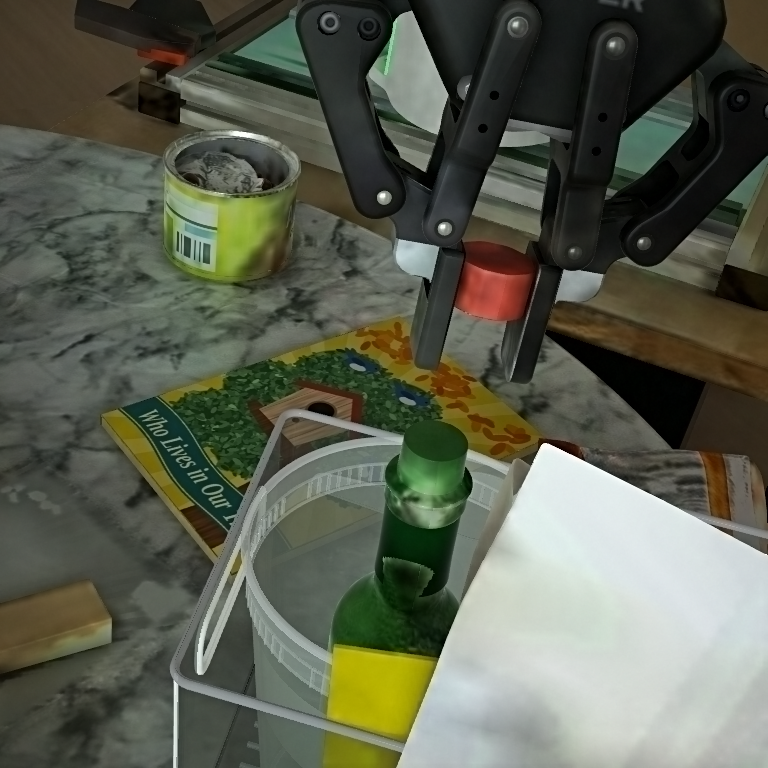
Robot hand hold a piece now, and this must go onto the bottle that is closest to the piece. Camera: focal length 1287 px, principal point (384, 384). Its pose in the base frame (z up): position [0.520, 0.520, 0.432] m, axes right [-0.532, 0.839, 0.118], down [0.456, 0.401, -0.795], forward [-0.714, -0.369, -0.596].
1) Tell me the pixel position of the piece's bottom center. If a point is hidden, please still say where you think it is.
(484, 302)
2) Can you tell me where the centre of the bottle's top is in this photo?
(436, 440)
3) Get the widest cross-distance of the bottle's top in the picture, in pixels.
65 px
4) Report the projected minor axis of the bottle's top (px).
41 px
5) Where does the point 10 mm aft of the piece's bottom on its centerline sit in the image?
(493, 271)
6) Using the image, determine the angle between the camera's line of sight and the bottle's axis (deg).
51°
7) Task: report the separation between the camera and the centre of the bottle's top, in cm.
40.0 cm
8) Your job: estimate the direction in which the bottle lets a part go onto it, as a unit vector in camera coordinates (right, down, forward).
[-0.12, 0.79, 0.60]
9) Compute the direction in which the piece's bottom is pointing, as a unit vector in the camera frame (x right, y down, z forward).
[-0.20, 0.87, 0.46]
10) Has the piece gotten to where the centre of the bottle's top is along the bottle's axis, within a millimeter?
No
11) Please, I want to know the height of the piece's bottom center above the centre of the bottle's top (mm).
52 mm
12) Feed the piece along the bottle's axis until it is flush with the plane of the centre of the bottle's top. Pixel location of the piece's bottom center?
(457, 441)
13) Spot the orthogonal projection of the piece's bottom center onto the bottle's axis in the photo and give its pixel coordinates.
(461, 301)
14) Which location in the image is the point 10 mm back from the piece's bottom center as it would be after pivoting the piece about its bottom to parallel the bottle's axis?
(490, 273)
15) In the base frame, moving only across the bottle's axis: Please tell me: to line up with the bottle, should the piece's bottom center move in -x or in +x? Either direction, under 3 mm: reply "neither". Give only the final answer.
+x
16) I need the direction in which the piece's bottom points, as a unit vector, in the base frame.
[0.17, 0.01, -0.98]
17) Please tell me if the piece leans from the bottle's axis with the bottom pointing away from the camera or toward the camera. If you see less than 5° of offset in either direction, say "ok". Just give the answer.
Toward
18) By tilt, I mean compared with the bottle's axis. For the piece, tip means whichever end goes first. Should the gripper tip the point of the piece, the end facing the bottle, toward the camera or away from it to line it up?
Away from it
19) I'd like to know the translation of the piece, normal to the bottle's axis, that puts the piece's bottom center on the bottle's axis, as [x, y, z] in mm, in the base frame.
[3.9, -5.4, 0.0]
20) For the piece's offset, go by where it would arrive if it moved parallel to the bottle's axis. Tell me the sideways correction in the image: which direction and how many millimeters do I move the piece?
Left, 7 mm
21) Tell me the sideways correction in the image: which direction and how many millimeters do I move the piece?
Left, 7 mm
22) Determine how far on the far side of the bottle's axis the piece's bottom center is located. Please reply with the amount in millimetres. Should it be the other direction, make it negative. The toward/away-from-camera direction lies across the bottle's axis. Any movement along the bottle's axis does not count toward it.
1
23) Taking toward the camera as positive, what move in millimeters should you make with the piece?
1 mm
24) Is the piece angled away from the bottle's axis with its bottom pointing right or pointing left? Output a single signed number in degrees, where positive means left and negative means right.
3
